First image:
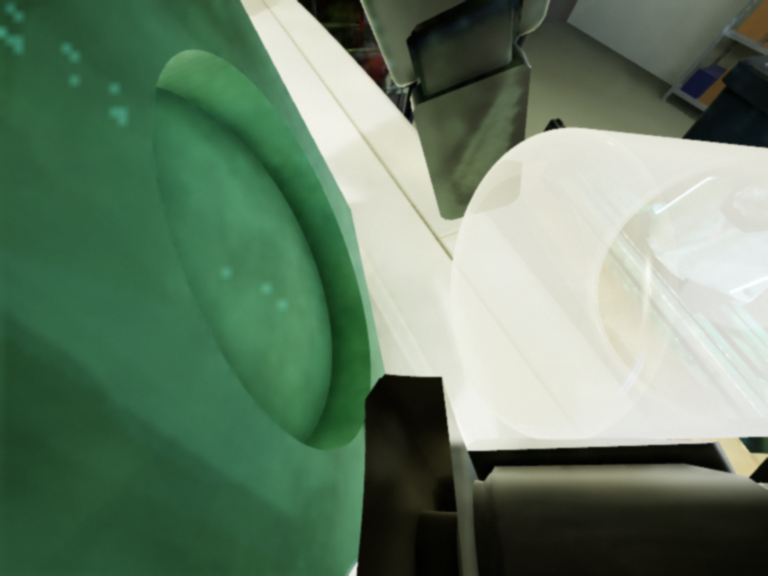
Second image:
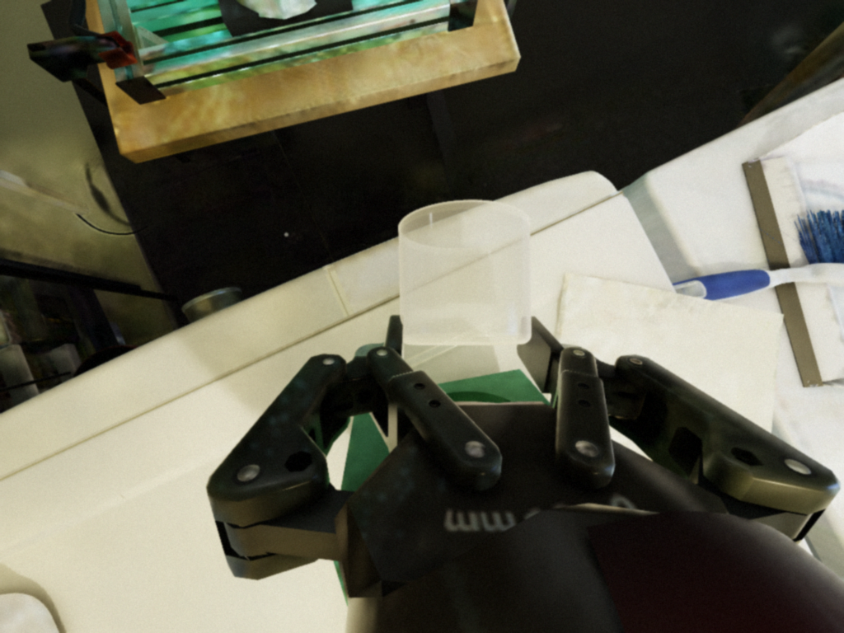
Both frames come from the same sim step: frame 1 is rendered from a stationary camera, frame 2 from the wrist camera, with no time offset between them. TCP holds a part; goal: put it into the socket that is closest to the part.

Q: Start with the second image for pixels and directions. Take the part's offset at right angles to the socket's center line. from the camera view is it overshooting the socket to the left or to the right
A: to the right
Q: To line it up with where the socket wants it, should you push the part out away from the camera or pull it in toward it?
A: Pull in
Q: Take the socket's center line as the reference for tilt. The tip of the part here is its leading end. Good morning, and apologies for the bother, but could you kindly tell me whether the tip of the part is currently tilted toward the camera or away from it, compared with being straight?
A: Toward
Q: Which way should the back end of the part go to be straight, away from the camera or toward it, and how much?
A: Toward the camera, 24 degrees.
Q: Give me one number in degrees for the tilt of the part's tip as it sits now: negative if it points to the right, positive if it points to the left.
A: +6°
